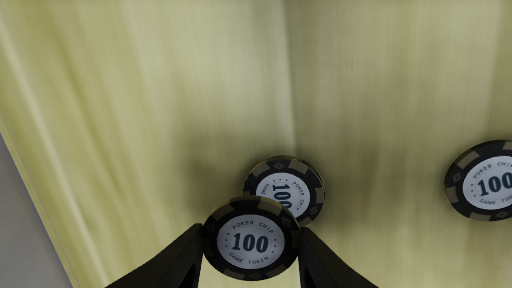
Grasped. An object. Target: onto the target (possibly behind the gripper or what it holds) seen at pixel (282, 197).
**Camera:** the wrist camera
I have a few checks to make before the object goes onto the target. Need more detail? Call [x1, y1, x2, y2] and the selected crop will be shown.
[140, 98, 330, 288]
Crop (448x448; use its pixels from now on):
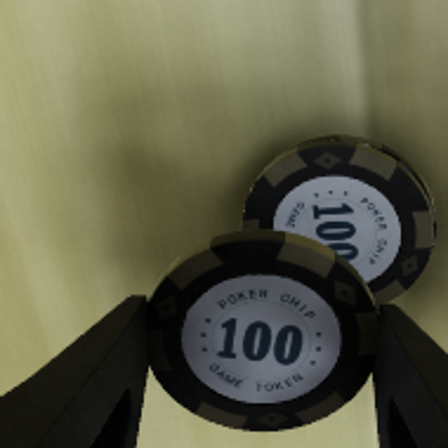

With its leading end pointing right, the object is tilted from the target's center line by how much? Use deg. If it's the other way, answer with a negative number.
-7

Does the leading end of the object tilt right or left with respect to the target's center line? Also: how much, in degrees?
left, 7°

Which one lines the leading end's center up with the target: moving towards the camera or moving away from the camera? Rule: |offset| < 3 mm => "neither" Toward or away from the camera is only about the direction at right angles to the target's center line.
towards

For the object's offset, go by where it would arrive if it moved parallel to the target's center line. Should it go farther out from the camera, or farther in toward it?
Farther in toward the camera, 4.0 mm.
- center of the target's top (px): (336, 234)
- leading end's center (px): (261, 329)
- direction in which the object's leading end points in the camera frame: [0.01, -0.35, 0.94]
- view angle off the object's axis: 40°
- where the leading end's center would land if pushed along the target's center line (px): (282, 241)
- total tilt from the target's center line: 7°
